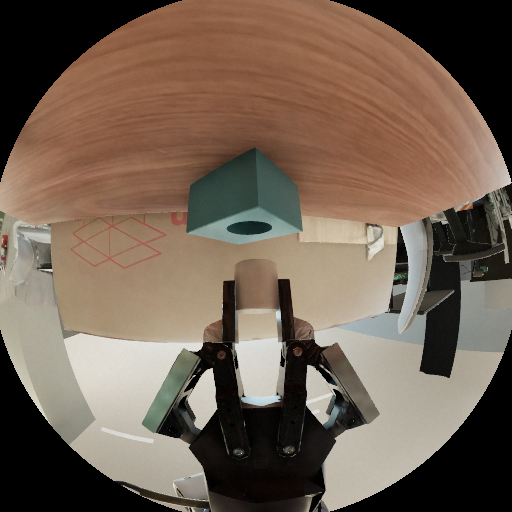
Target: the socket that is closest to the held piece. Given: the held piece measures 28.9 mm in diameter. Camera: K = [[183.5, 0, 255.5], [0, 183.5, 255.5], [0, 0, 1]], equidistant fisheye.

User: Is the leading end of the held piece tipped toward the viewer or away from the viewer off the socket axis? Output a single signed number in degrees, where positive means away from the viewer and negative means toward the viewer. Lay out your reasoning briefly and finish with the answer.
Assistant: If it were straight, the held piece would be seen about 85° from end-on
It's seen about 70° from end-on
Its rear end leans 85 - 70 = 15° toward the viewer, so its leading end points away from the viewer
So: 15

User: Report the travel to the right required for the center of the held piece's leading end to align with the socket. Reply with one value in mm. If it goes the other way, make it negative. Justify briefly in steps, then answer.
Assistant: Leading end at [255, 266], socket at [249, 228]
Gap along the axis ≈ 25.1 mm
Pushed straight in, it lands at [254, 230]
Its miss has a component of 4.8 px to the right
Scale that way ≈ 1.48 px/mm
Offset = 4.8 / 1.48 = 3.2 mm
So: -3.2
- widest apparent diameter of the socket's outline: 46 px
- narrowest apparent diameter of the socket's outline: 14 px
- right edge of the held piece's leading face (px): [277, 266]
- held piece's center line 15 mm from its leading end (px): [256, 288]
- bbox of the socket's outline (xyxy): [226, 221, 272, 234]
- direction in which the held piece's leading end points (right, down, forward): [-0.03, -0.92, 0.40]
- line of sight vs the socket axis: 73°
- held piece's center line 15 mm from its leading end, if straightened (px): [256, 289]
